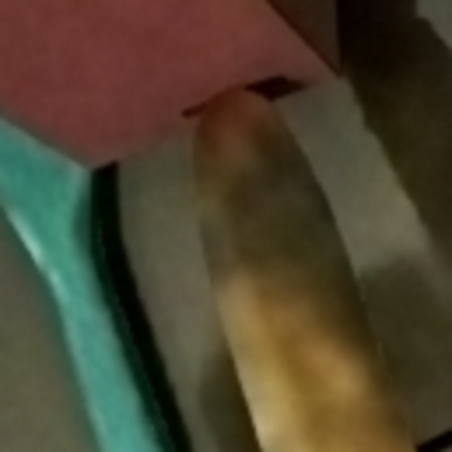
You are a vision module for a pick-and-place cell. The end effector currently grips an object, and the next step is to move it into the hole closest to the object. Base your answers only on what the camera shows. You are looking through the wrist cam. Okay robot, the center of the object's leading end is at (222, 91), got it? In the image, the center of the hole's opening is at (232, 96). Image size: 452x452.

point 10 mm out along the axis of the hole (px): (233, 162)
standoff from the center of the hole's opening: 1 mm
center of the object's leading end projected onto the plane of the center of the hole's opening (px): (222, 84)
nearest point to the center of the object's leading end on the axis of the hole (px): (232, 103)

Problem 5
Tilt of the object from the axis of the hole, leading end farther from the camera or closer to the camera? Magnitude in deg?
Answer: closer, 6°

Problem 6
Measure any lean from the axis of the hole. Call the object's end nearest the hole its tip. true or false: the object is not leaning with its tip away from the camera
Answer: true

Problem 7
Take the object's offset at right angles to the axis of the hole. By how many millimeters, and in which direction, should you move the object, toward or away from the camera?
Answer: 3 mm away from the camera

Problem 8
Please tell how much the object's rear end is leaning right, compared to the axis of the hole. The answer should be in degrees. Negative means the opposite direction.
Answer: 14
